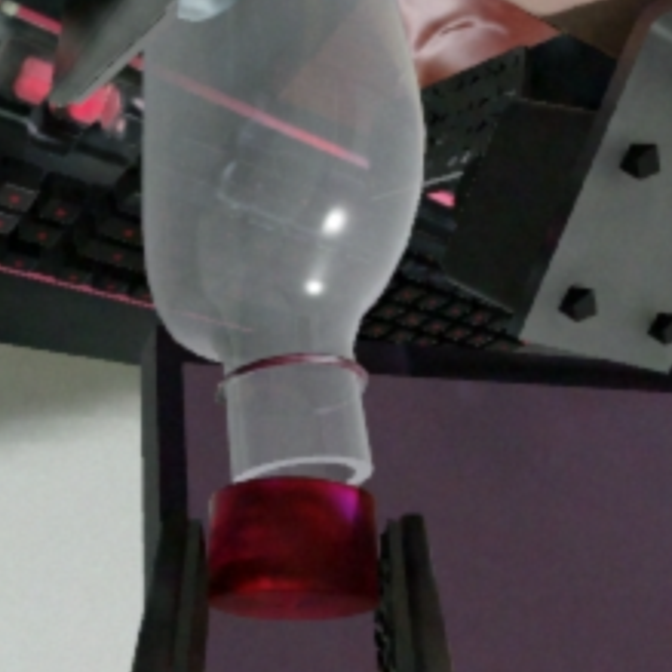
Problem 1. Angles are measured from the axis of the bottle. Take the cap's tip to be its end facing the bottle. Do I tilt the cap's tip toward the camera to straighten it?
Yes.
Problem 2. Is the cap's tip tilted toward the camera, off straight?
No.
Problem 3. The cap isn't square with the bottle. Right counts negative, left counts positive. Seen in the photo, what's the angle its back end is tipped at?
6°
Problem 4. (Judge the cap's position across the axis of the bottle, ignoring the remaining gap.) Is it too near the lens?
No
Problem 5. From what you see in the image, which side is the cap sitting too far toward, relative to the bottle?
The left
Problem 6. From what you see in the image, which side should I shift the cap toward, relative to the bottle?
The right
